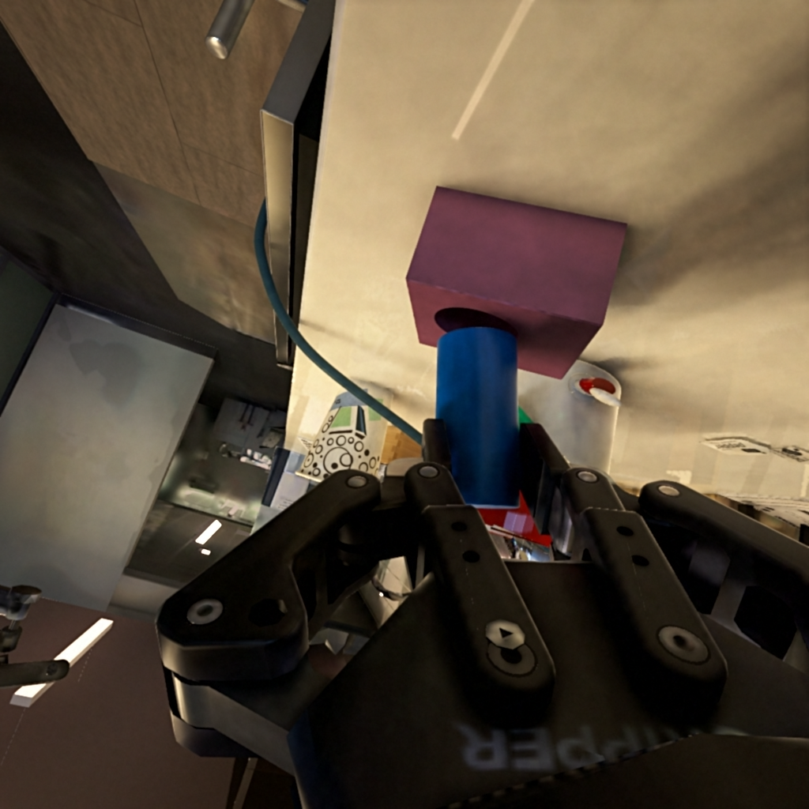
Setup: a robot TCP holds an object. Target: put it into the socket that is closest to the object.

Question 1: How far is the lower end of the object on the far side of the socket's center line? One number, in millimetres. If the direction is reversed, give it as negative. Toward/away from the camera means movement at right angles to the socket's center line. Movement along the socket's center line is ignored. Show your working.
Leading end at [476, 342], socket at [475, 328]
Gap along the axis ≈ 6.2 mm
Pushed straight in, it lands at [481, 327]
Its miss has a component of 2.5 px nearer to the camera
Scale that way ≈ 1.01 px/mm
Offset = 2.5 / 1.01 = 2.5 mm
Answer: -2.5
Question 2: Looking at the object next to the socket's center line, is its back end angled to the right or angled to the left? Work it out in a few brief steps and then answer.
Leading end at [476, 342]
50 mm back along its center line: [476, 475]
If it were straight, that would be at [439, 469]
The difference has a component of 36.8 px to the right
At about 2.85 px/mm, that's 36.8 / 2.85 = 12.9 mm
Its back end leans asin(12.9 / 50) = 15° that way, so its leading end points to the left
Answer: Right
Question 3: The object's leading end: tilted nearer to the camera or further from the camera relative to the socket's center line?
Further
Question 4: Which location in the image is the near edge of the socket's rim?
[480, 310]
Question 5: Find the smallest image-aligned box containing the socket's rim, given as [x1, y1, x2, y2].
[434, 307, 518, 346]
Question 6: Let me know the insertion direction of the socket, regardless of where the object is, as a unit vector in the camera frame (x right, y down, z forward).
[0.30, -0.94, 0.19]
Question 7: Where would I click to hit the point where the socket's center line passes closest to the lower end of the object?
[471, 343]
